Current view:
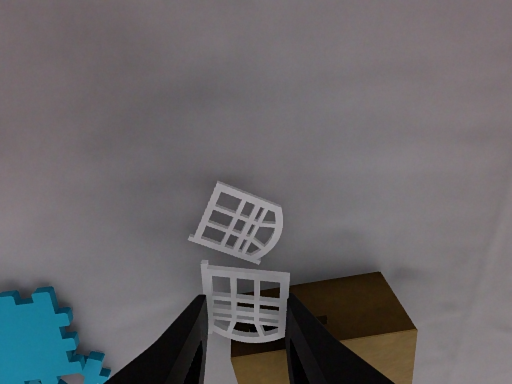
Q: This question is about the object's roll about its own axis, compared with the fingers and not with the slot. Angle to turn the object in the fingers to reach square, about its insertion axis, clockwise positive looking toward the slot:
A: -10°
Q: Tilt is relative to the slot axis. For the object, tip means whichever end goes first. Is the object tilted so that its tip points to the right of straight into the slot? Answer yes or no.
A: no
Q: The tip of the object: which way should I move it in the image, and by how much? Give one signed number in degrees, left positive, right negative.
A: -10°
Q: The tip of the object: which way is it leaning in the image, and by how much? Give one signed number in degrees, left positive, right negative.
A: 10°
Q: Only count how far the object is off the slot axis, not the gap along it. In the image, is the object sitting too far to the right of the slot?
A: No
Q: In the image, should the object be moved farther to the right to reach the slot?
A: Yes
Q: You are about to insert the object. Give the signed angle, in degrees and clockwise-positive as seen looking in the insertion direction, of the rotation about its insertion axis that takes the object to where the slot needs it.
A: -11°
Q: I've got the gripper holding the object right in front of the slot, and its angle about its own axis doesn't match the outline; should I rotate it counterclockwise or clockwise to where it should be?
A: Rotate it 11° counterclockwise.
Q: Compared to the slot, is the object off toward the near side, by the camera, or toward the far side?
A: Toward the near side, 4.4 mm.
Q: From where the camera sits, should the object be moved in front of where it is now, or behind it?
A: behind
